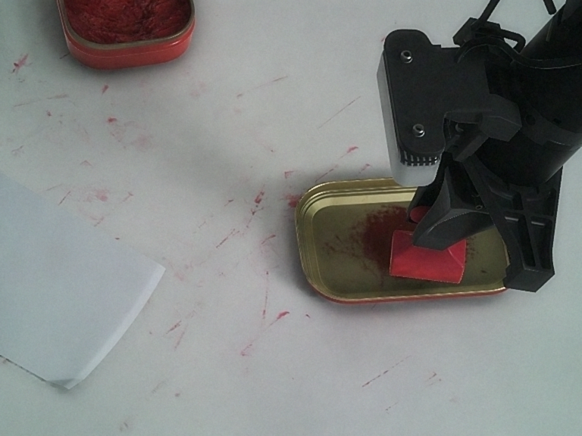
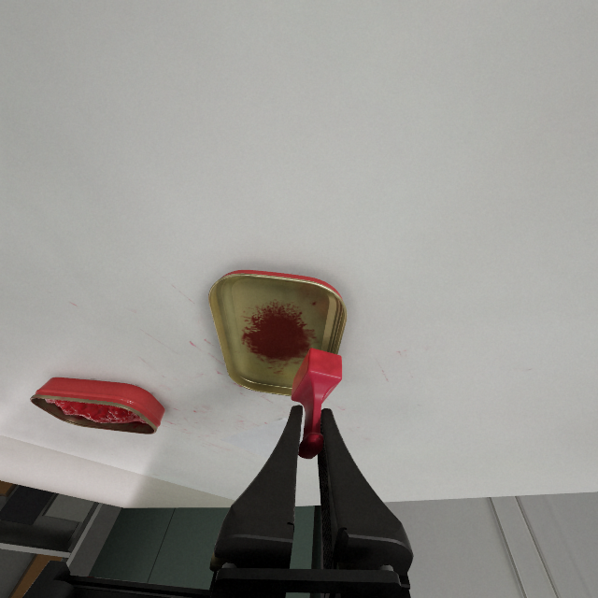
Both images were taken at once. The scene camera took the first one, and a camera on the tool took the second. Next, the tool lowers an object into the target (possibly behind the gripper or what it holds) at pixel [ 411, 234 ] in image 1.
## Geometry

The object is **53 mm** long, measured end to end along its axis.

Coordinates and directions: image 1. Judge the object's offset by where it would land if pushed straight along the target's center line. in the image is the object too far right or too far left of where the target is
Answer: too far right
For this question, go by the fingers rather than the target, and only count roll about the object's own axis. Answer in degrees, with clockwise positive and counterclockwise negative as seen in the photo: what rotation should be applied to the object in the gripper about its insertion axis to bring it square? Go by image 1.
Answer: -13°
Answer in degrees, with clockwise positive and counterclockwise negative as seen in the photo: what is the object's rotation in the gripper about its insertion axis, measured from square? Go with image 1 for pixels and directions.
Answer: +13°
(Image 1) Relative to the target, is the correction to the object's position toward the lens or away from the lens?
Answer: Away from the lens
